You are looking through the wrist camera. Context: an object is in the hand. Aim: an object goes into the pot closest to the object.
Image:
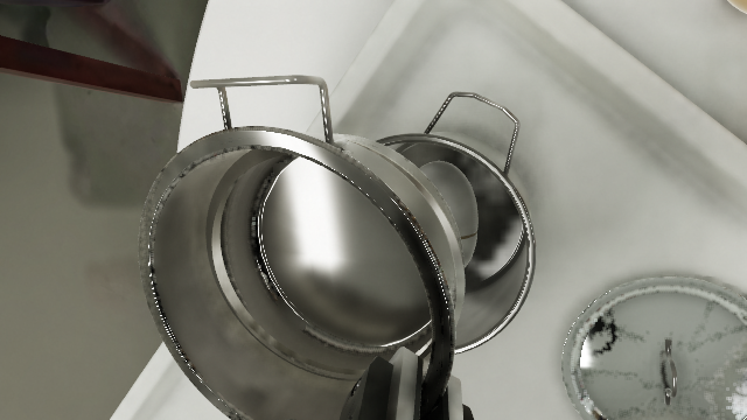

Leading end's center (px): [350, 249]
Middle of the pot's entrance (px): [414, 250]
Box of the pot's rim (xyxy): [317, 143, 526, 349]
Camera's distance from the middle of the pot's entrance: 21.2 cm
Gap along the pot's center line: 37.5 mm
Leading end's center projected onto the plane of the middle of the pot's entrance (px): [381, 224]
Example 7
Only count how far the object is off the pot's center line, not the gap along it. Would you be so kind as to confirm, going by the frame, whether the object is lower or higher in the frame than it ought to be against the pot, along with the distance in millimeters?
Higher, 10.2 mm
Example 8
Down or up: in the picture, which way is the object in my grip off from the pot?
up
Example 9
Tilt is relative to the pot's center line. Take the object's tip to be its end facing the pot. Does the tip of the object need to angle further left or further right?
Further left
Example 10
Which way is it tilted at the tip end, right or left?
right
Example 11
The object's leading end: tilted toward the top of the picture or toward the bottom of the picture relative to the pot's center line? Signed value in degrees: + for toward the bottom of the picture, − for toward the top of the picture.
-6
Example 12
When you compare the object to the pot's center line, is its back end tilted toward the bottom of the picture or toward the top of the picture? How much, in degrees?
6 deg down
